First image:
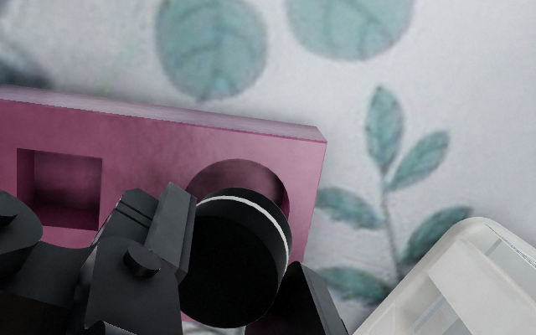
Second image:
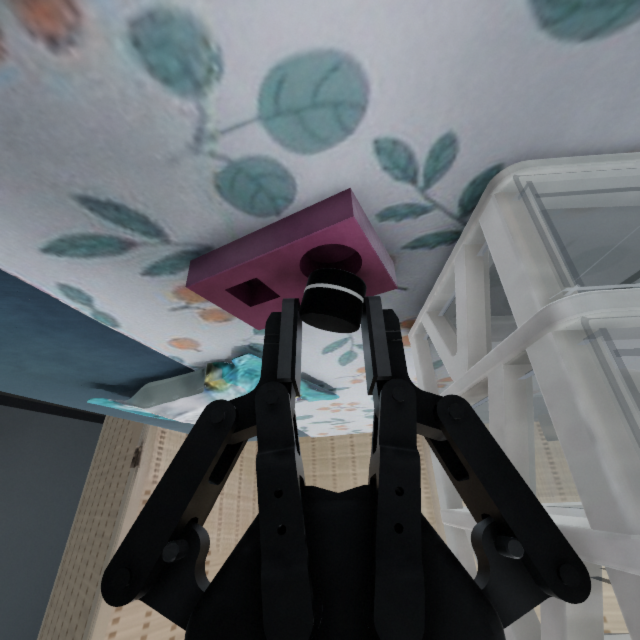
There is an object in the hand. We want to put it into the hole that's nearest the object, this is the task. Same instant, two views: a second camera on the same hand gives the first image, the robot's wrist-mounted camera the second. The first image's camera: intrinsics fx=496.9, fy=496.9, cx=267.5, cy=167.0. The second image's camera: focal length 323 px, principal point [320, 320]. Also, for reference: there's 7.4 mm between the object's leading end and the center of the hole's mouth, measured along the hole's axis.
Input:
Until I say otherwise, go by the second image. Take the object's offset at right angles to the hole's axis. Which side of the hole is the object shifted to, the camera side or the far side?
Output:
The far side, 2.2 mm.
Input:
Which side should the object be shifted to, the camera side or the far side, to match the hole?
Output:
The camera side, 2.2 mm.
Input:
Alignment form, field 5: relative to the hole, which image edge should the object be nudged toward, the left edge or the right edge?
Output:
Left edge
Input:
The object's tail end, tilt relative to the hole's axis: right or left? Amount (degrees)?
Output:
16° left
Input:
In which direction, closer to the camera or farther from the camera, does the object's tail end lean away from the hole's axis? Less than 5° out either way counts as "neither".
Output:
Farther
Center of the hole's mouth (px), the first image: [235, 210]
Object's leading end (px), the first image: [241, 234]
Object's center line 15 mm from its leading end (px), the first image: [223, 263]
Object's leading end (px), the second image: [338, 280]
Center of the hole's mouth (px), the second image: [330, 265]
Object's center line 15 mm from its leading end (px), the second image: [331, 311]
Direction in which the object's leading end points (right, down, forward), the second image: [0.22, -0.93, 0.28]
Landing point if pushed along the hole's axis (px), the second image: [337, 267]
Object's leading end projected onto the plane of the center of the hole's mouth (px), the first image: [240, 221]
